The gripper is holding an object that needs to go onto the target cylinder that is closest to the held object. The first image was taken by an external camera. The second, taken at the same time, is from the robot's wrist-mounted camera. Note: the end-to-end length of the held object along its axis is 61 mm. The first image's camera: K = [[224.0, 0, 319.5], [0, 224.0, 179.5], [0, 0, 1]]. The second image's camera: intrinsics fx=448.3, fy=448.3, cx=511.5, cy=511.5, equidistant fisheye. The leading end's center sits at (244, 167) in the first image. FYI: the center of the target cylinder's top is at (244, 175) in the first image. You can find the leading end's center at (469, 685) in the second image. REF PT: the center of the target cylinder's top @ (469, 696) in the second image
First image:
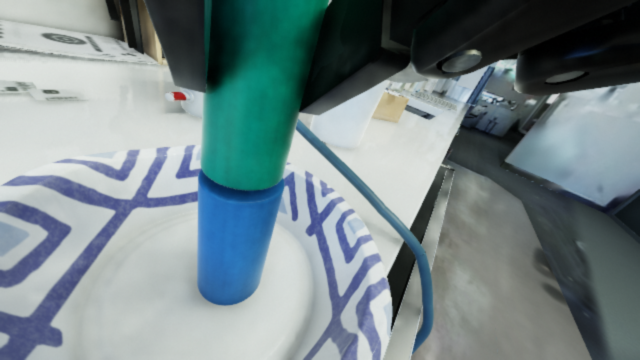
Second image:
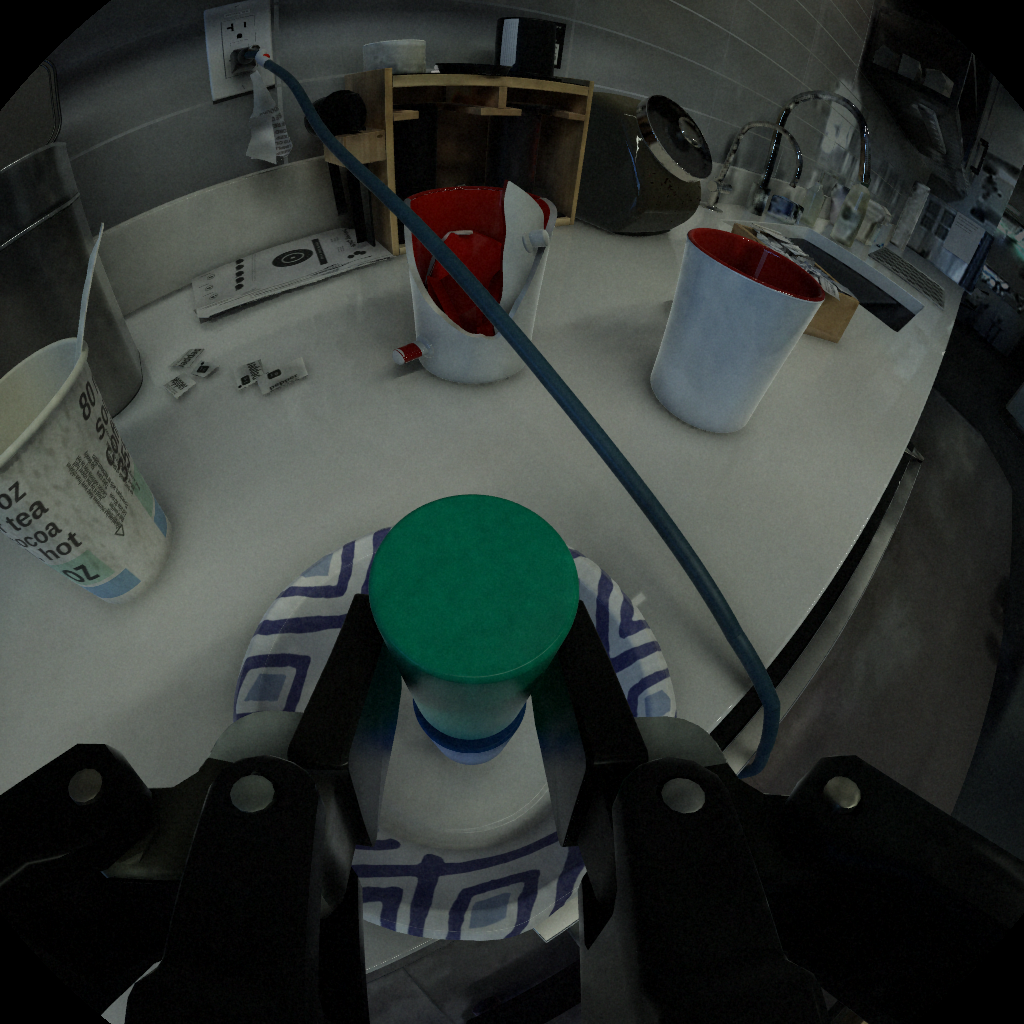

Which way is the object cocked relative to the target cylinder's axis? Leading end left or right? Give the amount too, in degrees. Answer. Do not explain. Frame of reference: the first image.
left, 1°
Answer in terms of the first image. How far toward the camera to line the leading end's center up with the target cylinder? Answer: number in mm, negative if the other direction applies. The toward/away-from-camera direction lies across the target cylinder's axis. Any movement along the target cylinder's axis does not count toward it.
2.6
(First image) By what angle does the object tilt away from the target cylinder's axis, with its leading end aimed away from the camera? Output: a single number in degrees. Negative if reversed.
0
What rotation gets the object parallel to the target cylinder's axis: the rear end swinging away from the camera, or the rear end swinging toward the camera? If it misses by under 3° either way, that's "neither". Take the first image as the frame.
neither
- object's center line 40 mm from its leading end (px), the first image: (263, 44)
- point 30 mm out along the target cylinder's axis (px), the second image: (468, 664)
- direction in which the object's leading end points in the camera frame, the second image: [-0.10, 0.58, 0.81]
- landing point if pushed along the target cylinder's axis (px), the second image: (469, 687)
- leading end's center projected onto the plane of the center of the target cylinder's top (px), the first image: (243, 171)
